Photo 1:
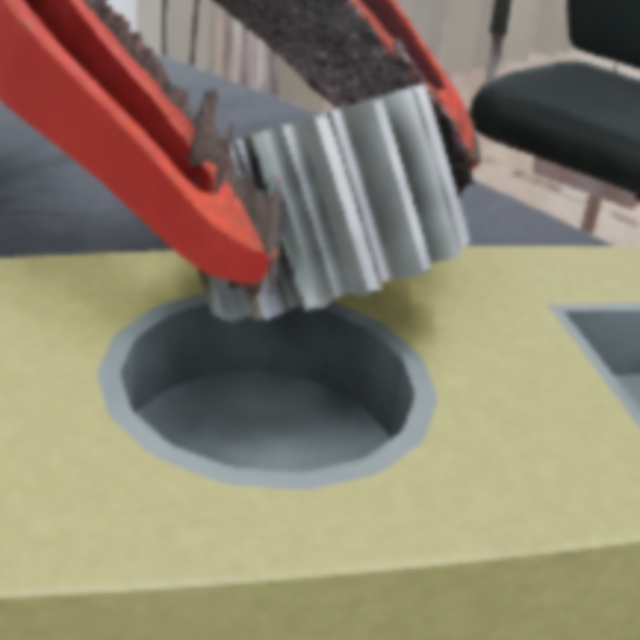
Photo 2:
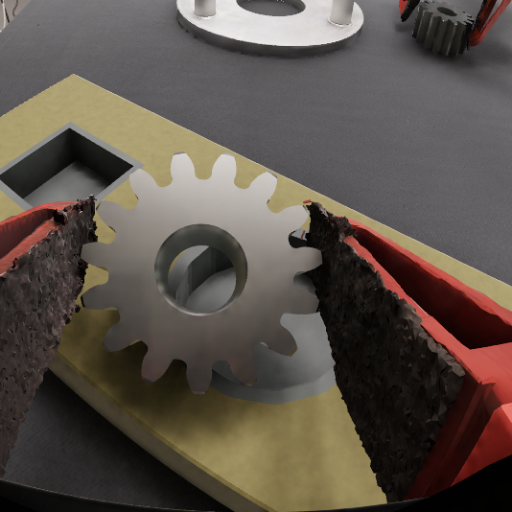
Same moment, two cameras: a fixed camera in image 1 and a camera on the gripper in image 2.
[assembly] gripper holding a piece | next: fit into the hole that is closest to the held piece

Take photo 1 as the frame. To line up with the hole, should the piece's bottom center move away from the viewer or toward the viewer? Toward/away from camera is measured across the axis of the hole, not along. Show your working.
Photo 1: bottom at (341, 276), hole at (268, 374)
Photo 2: bottom at (201, 278), hole at (269, 302)
Let g be the gap along the axis, d the offset away from photo 1's camera, and s the offset to the right in photo 1
s ≈ 9.4 mm
In photo 1 it looks 16.5 mm out along the axis: 0.82 g + 0.57 d - 0.02 s = 16.5
In photo 2 it looks 1.8 mm out along the axis: 0.52 g - 0.68 d + 0.52 s = 1.8
Solving: g = 11.2 mm, d = 13.1 mm
Answer: Toward
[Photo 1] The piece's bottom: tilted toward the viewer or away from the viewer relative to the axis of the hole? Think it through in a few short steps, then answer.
If it were straight, the piece would be seen about 61° from end-on
It's seen about 80° from end-on
Its rear end leans 80 - 61 = 19° away from the viewer, so its bottom points toward the viewer
Answer: Toward
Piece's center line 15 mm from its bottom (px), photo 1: (313, 185)
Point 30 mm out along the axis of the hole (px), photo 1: (285, 194)
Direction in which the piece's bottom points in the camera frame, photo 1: [0.32, 0.92, 0.24]
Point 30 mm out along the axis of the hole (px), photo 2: (286, 223)
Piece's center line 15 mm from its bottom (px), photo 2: (201, 273)
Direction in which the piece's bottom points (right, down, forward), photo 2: [-0.04, 0.35, 0.94]
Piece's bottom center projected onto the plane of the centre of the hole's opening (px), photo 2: (202, 304)
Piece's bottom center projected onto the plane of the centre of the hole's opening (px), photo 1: (333, 336)
